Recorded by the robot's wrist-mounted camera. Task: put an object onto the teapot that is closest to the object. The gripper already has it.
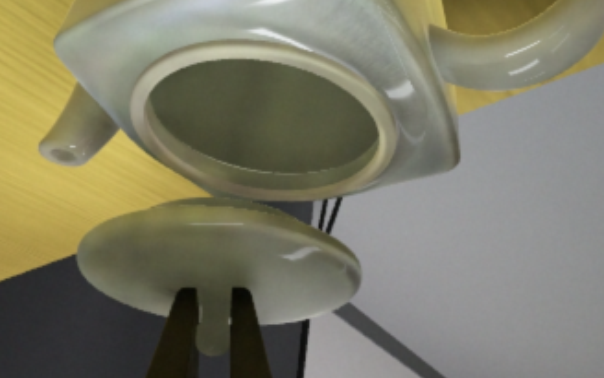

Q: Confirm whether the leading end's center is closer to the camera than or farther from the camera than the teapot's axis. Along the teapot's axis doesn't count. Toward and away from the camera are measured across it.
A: Farther

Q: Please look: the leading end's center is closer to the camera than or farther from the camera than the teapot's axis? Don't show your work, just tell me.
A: Farther

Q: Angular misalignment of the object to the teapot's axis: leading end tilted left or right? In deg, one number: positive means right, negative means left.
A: -5

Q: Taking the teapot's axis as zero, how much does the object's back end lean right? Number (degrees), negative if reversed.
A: +5
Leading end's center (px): (222, 239)
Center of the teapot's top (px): (260, 138)
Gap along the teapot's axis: 9.2 mm
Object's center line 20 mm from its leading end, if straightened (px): (204, 333)
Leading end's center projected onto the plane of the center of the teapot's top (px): (229, 201)
